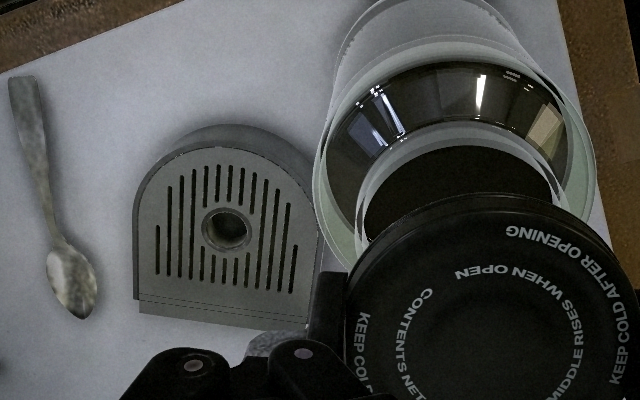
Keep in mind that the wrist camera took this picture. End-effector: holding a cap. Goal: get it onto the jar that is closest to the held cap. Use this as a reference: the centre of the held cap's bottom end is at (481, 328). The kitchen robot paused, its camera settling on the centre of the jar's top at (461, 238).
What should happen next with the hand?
Tilt the cap's tail end 3° left and 6° to the far side, pivoting on its leading end. Move the cap 4 mm to the near side. Then guide it straight on.

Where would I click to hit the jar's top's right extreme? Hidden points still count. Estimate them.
(572, 216)

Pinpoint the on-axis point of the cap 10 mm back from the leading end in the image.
(489, 351)

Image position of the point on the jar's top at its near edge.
(439, 140)

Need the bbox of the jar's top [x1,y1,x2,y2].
[355, 138, 571, 326]

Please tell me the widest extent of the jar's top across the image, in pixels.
217 px

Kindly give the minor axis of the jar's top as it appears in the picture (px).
187 px

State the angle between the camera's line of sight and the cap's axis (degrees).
31°

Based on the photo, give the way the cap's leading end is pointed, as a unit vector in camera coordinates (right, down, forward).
[0.06, -0.32, 0.94]

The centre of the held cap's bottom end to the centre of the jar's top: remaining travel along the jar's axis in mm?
38 mm

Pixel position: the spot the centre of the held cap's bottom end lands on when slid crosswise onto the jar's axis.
(478, 316)

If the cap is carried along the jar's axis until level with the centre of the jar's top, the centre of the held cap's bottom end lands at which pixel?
(464, 249)
